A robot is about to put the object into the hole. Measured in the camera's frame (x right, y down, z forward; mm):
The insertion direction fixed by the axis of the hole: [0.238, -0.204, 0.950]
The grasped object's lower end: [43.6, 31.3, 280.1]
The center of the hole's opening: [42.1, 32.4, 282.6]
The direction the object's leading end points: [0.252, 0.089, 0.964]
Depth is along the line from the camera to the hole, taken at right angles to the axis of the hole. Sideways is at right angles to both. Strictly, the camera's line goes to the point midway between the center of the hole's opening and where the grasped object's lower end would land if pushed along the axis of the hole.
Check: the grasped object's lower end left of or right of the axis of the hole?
right
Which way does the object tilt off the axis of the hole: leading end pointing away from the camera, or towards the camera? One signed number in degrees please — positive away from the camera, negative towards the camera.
16
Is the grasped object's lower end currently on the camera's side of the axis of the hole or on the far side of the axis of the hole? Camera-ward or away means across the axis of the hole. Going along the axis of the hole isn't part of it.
camera's side
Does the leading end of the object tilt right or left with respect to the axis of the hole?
right
